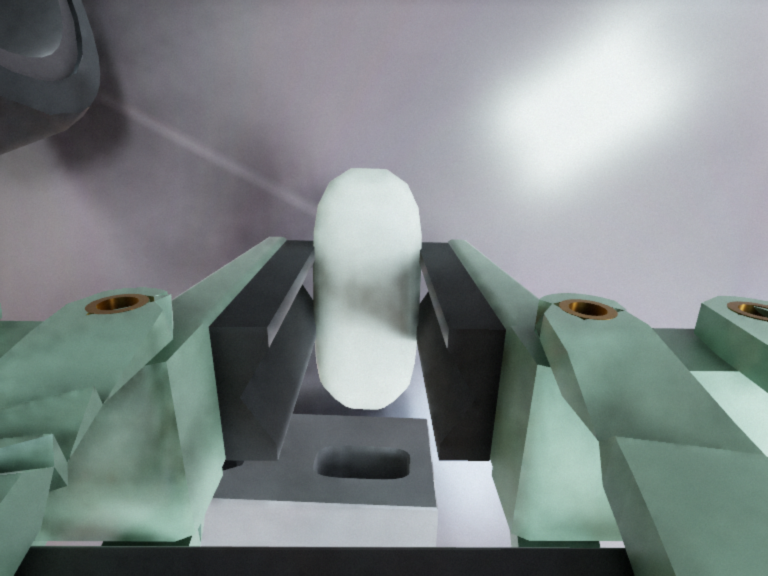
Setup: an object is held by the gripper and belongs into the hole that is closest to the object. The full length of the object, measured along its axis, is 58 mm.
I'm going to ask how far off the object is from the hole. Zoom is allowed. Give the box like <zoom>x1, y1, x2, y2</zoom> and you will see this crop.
<zoom>100, 80, 570, 550</zoom>
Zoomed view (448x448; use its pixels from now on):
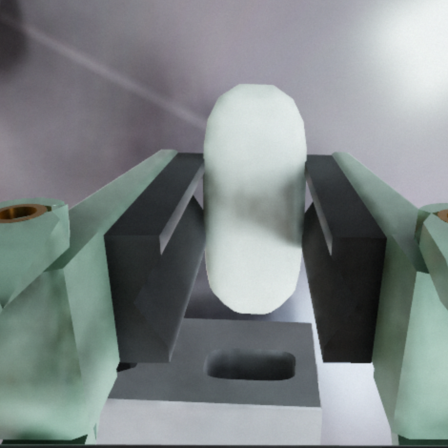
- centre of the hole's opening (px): (250, 363)
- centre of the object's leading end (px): (252, 310)
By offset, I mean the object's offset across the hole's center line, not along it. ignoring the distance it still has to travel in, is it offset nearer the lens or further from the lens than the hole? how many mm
nearer the lens, 1.8 mm
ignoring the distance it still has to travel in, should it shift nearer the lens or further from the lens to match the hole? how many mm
further from the lens, 1.8 mm
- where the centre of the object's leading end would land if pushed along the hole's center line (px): (252, 367)
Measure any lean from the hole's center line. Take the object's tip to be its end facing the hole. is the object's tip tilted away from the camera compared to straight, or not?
no
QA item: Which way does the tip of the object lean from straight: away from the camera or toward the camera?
The tip leans 2° toward the camera.
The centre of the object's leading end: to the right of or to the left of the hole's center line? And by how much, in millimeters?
right, 0.5 mm
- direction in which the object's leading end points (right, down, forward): [-0.03, 0.97, 0.23]
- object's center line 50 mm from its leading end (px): (255, 119)
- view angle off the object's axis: 61°
